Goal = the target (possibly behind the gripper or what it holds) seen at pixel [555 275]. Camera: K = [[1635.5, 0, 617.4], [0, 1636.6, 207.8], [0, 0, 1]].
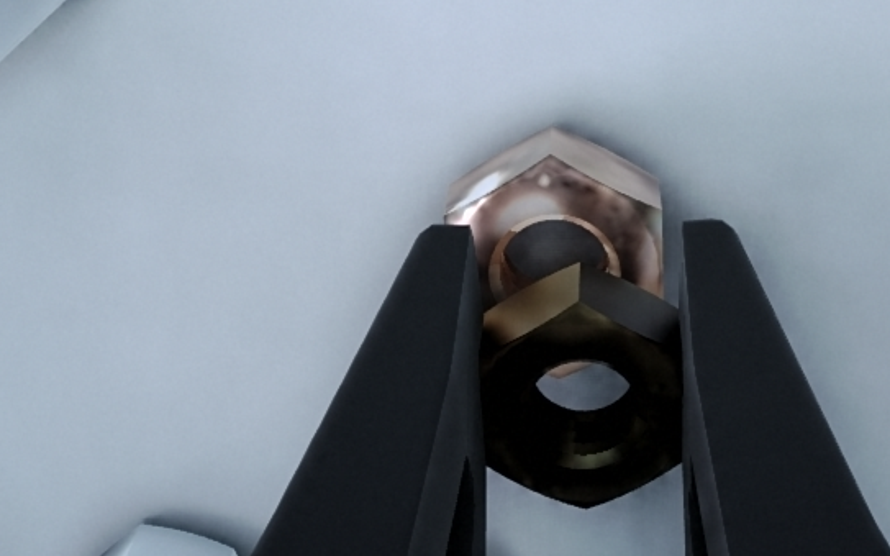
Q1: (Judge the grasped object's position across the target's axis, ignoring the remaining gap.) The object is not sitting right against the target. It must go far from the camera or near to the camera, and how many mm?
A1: Near to the camera, by 5.6 mm.
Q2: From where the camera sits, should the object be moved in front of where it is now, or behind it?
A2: in front
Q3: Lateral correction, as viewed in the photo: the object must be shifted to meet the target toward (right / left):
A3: Left
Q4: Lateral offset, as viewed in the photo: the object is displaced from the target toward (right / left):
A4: Right
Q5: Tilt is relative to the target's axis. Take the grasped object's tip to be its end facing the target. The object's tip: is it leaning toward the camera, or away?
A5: toward
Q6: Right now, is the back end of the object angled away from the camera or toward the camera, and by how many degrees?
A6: Away from the camera, 3 degrees
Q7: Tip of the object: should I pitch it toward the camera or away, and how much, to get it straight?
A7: Away, 3°
